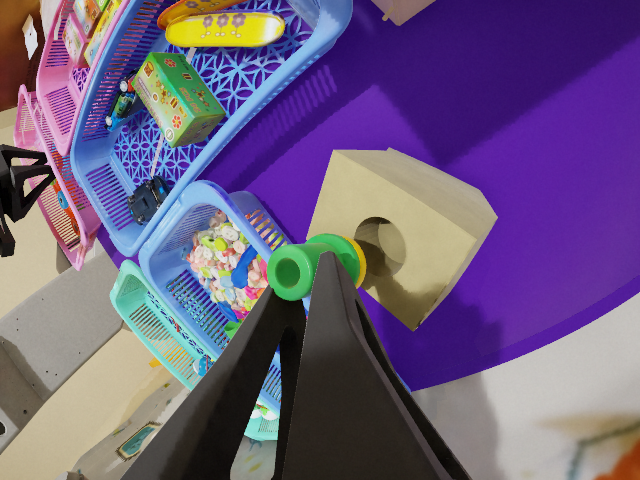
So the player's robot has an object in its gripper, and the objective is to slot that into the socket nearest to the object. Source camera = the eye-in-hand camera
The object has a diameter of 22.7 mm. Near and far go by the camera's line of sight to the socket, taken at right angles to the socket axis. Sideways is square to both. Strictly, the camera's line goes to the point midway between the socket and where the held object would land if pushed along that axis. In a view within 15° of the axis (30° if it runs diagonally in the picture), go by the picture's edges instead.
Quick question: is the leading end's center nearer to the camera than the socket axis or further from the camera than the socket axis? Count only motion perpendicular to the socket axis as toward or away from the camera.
further

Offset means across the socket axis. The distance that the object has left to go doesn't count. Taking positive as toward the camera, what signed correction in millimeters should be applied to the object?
+7 mm

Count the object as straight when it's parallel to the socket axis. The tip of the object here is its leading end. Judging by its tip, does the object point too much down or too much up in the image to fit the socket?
down

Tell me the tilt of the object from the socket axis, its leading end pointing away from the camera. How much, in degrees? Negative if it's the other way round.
21

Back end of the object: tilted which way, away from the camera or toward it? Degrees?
Toward the camera, 21°
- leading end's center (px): [337, 265]
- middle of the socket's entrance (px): [378, 247]
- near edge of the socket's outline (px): [402, 236]
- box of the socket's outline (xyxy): [353, 216, 405, 277]
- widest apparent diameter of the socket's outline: 62 px
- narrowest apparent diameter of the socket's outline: 50 px
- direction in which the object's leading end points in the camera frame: [0.49, 0.01, 0.87]
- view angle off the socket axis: 37°
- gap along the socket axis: 18 mm
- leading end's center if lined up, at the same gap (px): [350, 260]
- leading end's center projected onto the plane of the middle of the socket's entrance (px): [366, 252]
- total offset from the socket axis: 7 mm
